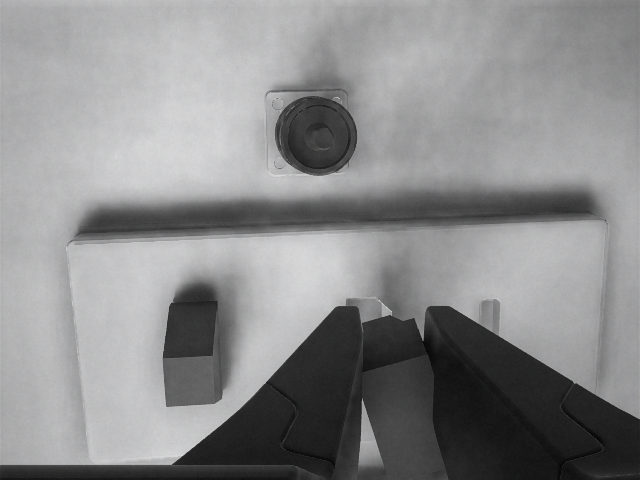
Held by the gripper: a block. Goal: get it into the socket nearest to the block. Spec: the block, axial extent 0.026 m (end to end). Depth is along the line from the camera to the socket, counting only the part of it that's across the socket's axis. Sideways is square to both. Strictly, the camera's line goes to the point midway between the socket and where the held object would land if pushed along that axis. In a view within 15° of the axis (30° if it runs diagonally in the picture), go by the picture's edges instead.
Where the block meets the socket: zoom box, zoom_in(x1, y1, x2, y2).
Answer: zoom_in(280, 260, 490, 470)
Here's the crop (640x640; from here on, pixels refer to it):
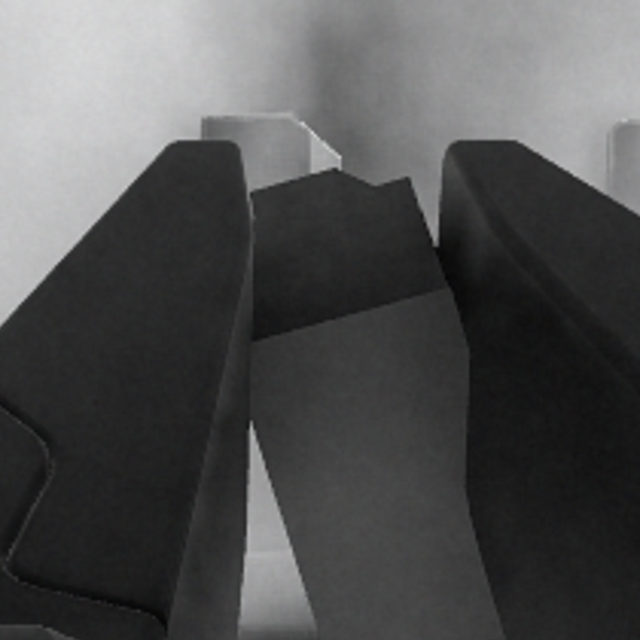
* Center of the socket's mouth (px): (267, 236)
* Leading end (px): (341, 286)
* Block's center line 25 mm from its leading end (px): (388, 480)
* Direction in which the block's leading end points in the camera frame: [0.01, -0.24, 0.97]
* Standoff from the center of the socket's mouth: 10 mm
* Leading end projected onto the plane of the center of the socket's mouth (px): (311, 232)
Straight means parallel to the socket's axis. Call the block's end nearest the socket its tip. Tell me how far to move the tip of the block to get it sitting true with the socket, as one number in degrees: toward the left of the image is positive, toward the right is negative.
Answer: 7°
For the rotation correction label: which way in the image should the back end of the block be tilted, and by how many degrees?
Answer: Right, 7°
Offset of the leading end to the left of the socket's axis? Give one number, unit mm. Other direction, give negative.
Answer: -3
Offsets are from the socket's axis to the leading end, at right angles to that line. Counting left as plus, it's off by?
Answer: -3 mm
